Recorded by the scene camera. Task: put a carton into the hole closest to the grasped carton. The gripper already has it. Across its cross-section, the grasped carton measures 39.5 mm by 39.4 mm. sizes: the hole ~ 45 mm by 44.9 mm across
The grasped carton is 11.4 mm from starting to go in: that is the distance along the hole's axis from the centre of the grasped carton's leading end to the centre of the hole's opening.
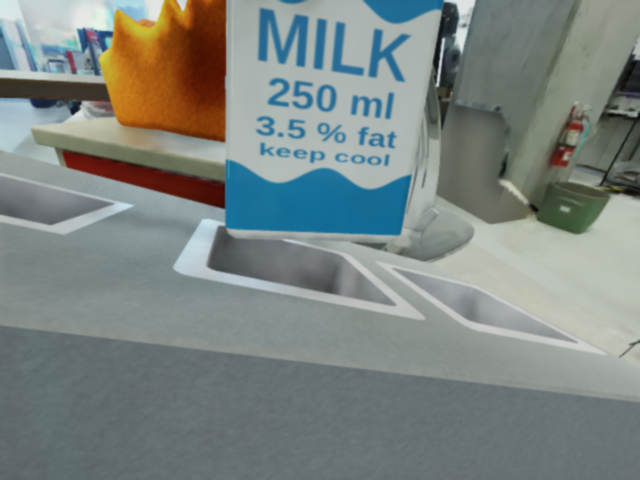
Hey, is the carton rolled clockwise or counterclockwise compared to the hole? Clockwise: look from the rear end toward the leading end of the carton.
clockwise
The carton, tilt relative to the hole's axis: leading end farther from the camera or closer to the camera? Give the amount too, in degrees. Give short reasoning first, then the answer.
If it were straight, the carton would be seen about 84° from end-on
It's seen about 76° from end-on
Its rear end leans 84 - 76 = 8° closer to the camera, so its leading end points farther from the camera
Final answer: farther, 8°
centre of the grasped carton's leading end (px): (305, 221)
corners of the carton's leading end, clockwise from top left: (238, 202), (353, 209), (400, 246), (225, 240)
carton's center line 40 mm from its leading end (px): (320, 57)
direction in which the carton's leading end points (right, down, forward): [-0.10, 0.95, 0.30]
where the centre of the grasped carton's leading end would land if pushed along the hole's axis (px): (294, 259)
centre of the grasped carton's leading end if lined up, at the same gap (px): (306, 221)
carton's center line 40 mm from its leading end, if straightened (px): (351, 71)
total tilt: 14°
